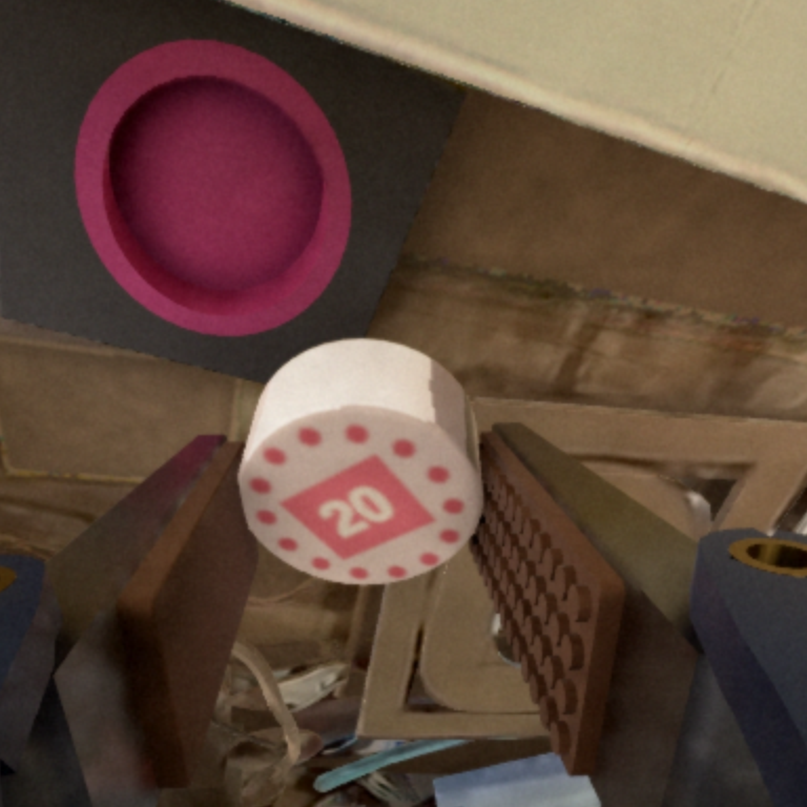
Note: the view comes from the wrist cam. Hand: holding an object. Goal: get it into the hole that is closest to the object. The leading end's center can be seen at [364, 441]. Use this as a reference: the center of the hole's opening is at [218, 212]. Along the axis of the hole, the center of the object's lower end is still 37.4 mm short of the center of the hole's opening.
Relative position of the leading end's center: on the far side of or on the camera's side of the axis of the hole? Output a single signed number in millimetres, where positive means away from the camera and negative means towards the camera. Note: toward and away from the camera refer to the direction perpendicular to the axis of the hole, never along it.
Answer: 19
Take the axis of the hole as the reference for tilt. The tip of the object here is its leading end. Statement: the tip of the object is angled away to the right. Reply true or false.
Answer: true
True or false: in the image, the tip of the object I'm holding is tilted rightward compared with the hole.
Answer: True
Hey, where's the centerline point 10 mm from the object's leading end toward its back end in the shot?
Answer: [360, 484]
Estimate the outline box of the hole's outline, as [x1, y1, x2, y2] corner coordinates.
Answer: [102, 76, 326, 315]
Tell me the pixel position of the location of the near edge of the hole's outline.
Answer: [195, 75]
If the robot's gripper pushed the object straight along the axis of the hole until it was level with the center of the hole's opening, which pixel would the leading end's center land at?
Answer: [340, 314]
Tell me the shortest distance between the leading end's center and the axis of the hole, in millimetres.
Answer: 28
